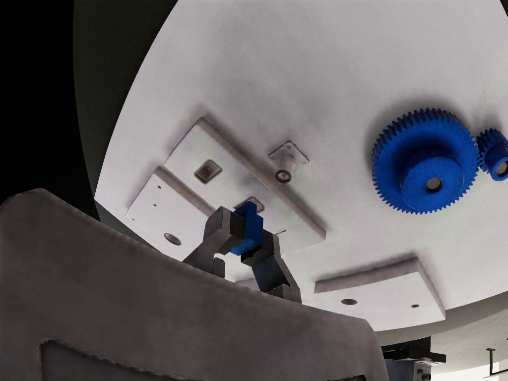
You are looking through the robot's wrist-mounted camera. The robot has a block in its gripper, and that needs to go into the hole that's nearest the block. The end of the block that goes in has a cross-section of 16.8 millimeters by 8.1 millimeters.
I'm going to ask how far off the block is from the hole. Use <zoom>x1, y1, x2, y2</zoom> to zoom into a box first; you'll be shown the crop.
<zoom>200, 150, 330, 280</zoom>
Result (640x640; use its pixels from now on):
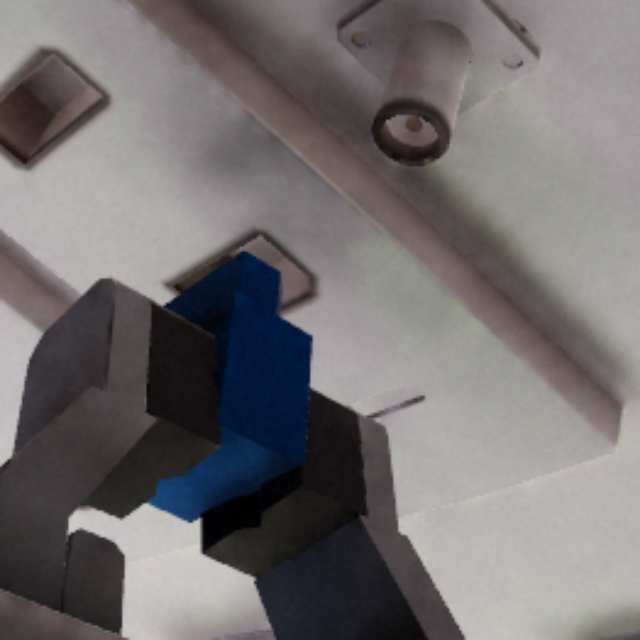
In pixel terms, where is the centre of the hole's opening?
(244, 288)
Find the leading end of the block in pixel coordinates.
(225, 293)
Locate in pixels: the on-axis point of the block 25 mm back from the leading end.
(202, 471)
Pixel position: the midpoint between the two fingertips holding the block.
(212, 371)
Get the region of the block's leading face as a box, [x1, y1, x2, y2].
[161, 252, 282, 327]
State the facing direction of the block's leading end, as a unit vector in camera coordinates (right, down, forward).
[0.08, -0.74, 0.66]
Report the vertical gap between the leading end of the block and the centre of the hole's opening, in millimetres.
10.9 mm
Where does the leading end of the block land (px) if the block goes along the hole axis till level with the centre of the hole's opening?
(252, 232)
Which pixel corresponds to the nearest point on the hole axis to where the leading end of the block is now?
(218, 348)
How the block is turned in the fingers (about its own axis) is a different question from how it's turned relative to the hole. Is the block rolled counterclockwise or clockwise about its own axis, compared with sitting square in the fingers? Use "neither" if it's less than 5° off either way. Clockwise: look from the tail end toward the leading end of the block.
neither
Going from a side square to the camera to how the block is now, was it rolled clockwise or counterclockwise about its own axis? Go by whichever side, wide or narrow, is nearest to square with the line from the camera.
clockwise
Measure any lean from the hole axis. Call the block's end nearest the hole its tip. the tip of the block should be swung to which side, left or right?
right
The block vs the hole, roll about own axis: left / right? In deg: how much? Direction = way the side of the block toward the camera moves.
left, 1°
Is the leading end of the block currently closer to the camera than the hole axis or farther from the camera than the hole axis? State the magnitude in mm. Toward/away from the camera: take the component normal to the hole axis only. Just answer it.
closer, 11.6 mm
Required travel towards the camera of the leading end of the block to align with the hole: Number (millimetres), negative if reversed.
-11.6
